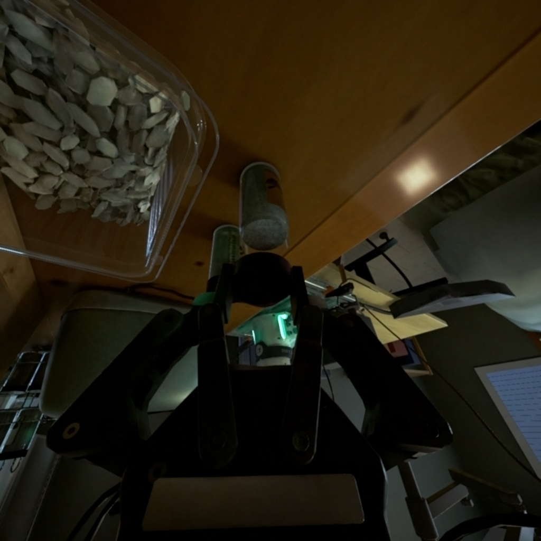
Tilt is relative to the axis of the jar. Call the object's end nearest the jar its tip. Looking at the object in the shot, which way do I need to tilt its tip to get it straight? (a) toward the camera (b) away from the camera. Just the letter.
a
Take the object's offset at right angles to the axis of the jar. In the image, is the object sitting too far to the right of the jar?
No
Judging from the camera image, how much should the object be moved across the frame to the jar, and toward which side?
4.3 mm toward the right
